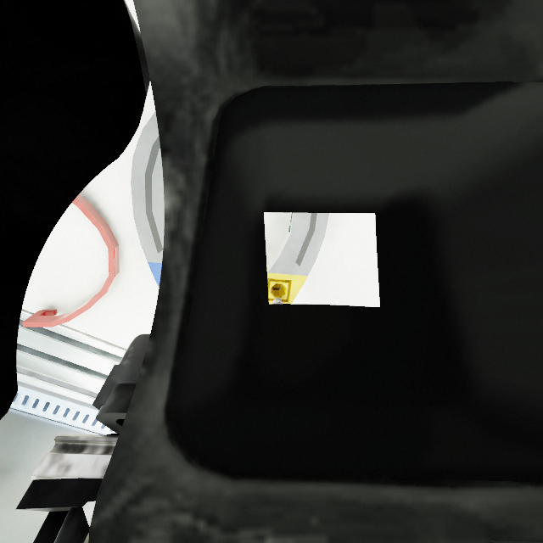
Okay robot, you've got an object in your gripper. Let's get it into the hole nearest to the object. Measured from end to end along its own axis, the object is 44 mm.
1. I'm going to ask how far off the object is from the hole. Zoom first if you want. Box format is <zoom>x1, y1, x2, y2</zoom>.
<zoom>220, 250, 320, 350</zoom>
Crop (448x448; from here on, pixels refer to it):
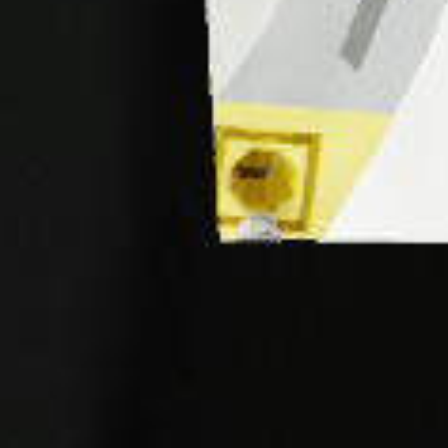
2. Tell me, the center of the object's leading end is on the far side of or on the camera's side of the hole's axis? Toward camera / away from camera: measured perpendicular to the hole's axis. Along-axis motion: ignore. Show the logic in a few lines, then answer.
Leading end at (256, 221), hole at (262, 180)
Gap along the axis ≈ 7.3 mm
Pushed straight in, it lands at (253, 205)
Its miss has a component of 21.7 px away from the camera
Scale that way ≈ 4.82 px/mm
Offset = 21.7 / 4.82 = 4.5 mm
Final answer: far side
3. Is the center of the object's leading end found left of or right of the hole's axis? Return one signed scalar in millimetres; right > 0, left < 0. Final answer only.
-2.7
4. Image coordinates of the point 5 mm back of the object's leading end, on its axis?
(257, 237)
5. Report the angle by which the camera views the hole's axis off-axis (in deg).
24 degrees
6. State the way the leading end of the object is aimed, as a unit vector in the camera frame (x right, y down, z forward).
[-0.02, -0.45, 0.89]
